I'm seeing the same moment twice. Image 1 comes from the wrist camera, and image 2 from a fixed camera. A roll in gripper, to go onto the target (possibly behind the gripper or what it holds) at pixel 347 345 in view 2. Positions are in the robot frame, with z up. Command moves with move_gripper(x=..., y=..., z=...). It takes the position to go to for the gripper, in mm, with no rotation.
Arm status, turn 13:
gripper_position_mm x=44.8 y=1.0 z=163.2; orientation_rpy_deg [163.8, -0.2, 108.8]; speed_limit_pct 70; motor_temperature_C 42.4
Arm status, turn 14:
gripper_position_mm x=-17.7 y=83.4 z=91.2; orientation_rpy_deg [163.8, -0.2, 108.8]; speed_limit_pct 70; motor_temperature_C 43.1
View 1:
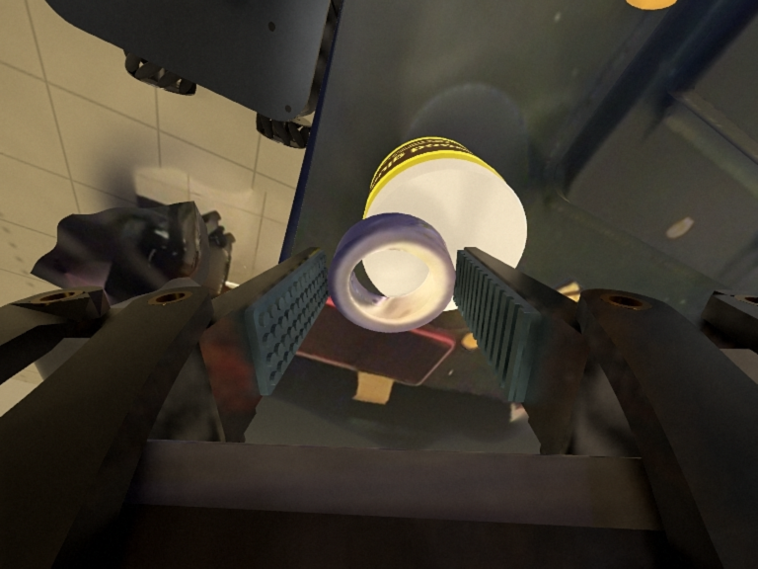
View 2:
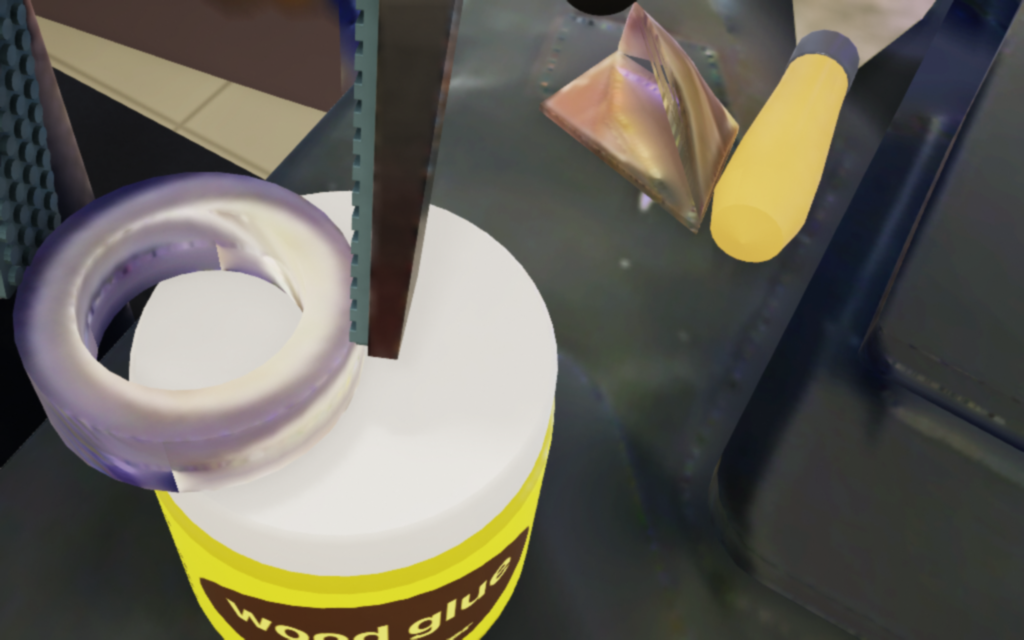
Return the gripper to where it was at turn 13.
move_gripper(x=44.8, y=1.0, z=163.2)

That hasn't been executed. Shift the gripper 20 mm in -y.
move_gripper(x=-17.7, y=63.4, z=91.2)
